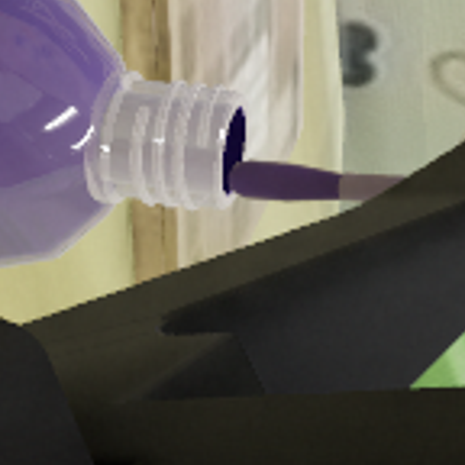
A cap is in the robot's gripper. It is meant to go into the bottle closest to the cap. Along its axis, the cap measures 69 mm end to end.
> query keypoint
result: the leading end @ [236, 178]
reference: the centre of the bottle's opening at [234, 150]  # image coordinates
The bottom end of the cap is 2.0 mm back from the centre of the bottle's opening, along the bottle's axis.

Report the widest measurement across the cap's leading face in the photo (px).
41 px

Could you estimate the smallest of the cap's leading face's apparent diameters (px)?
24 px

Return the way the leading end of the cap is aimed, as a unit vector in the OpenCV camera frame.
[-0.91, -0.02, 0.41]

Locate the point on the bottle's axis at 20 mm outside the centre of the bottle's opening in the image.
[428, 175]

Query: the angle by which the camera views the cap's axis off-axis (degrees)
54°

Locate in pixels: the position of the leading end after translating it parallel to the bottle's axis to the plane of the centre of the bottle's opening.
[217, 176]

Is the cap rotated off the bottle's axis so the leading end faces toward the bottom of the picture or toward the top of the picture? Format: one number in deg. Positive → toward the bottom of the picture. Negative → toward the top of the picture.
3

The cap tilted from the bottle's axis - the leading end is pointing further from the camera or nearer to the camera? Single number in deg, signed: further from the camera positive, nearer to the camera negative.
22

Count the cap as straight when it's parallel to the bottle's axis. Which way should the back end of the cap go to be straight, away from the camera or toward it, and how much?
Away from the camera, 22 degrees.

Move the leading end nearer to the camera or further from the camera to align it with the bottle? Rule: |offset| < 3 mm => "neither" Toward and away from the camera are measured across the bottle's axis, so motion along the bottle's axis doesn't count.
further
